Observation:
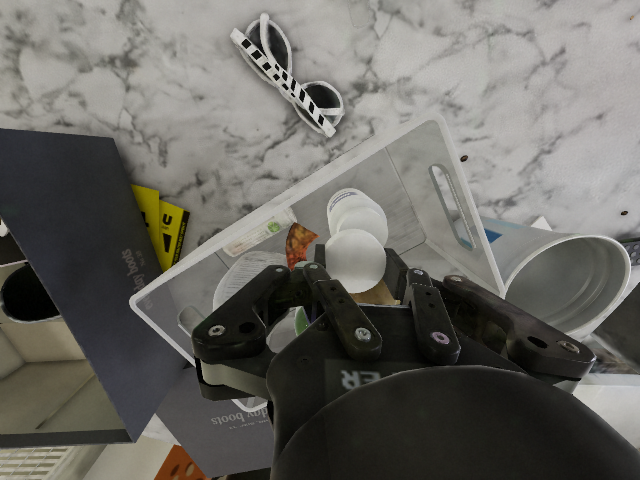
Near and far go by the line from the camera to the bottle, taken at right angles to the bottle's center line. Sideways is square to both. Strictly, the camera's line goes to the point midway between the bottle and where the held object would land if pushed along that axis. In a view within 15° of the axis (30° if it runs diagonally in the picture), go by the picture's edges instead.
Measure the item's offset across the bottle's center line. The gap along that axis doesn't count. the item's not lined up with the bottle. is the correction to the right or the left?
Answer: to the right
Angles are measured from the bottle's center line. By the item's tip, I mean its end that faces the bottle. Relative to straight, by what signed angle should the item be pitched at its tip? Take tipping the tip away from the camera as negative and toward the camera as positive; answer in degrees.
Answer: +4°
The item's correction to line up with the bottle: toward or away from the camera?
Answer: Toward
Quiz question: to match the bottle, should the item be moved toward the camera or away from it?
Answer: Toward it
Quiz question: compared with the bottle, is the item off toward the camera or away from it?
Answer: Away from it
